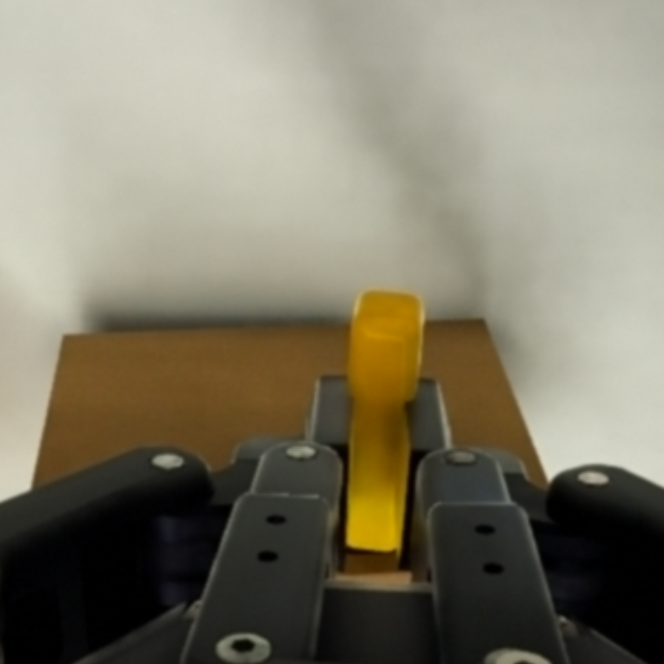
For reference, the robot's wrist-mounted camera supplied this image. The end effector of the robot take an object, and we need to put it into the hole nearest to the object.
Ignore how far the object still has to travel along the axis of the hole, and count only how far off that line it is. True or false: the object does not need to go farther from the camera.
False

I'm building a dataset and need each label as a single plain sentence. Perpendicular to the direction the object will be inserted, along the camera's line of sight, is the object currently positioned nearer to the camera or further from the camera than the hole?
It is positioned nearer to the camera.

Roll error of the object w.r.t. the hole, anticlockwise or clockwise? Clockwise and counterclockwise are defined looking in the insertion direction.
clockwise

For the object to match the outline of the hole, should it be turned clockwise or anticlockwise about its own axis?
anticlockwise

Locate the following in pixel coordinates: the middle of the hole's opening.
(370, 530)

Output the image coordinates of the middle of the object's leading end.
(372, 535)

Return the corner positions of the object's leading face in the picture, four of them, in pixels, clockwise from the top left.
(349, 514), (401, 519), (397, 557), (342, 551)

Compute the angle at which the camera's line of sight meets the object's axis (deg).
46

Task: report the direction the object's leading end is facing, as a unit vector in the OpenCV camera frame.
[-0.02, 0.73, 0.68]

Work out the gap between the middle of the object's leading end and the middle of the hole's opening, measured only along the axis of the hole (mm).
1.5

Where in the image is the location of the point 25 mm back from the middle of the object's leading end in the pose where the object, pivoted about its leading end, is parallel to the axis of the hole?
(377, 435)

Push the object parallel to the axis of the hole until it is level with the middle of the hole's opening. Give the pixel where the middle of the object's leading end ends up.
(372, 540)

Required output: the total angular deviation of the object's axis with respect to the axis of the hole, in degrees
2
